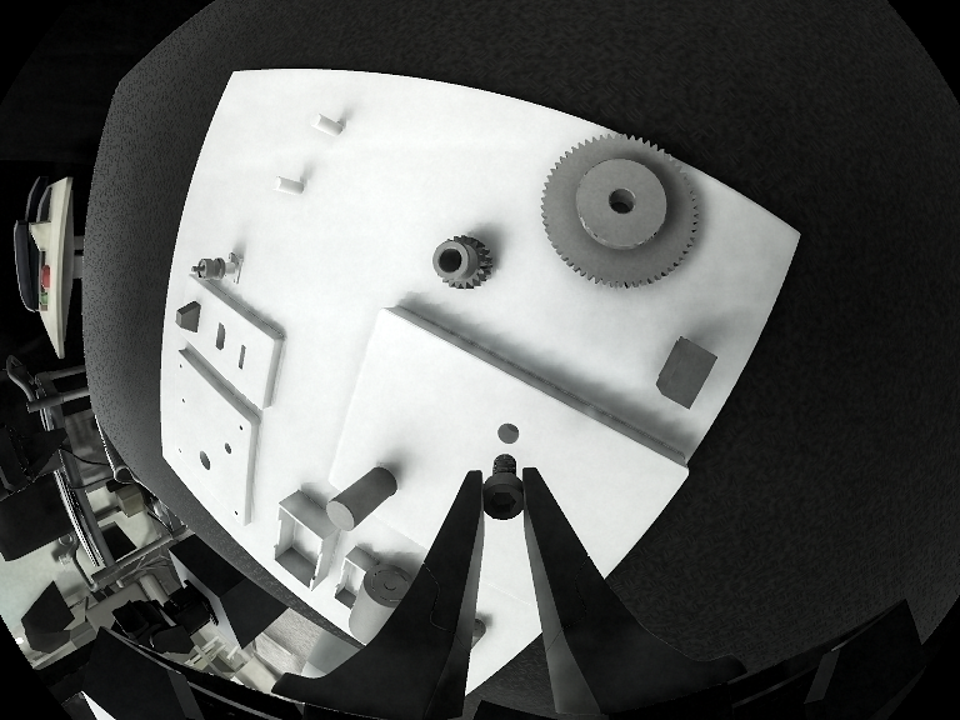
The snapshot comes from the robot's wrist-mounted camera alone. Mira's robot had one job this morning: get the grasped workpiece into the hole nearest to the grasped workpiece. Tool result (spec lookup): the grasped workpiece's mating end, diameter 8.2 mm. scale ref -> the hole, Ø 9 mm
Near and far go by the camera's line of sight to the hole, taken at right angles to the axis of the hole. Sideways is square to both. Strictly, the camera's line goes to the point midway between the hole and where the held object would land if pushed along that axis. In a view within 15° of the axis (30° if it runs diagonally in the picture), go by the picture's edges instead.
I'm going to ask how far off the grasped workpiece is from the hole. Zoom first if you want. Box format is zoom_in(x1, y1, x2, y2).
zoom_in(430, 410, 560, 540)
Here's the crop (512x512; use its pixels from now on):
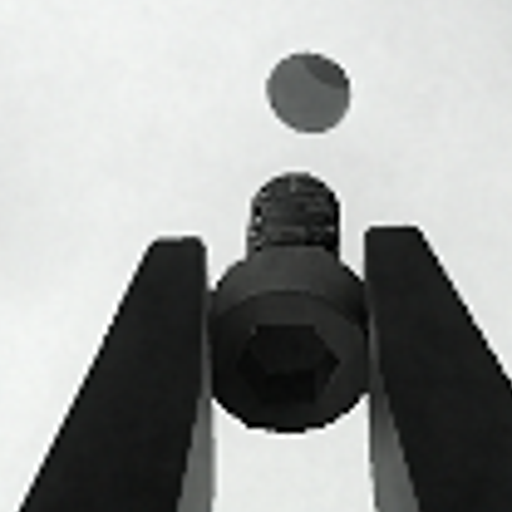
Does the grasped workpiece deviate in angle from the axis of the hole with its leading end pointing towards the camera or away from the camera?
Away
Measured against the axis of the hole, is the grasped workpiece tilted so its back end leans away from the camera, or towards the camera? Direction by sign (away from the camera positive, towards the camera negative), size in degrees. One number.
-8
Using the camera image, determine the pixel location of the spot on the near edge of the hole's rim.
[329, 59]
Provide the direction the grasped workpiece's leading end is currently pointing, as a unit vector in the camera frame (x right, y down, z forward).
[0.08, -0.14, 0.99]
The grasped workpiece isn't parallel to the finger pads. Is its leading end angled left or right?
Right
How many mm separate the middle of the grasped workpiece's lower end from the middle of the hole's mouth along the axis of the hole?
22.4 mm
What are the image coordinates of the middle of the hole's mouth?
[309, 93]
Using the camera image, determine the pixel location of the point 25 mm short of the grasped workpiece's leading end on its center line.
[288, 343]
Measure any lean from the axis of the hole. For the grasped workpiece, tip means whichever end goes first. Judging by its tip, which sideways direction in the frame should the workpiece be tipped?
Right
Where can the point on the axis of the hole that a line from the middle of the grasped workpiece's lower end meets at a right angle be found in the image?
[250, 178]
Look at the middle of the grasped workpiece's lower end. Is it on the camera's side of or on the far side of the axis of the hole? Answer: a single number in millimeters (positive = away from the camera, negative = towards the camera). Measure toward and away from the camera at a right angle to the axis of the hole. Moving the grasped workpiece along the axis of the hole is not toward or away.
0.5
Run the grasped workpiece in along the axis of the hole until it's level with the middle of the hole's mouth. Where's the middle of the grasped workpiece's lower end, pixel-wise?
[347, 121]
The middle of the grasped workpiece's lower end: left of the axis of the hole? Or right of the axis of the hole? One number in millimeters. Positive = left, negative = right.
-5.0
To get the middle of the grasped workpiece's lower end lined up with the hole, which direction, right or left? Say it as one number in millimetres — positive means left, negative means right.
5.0
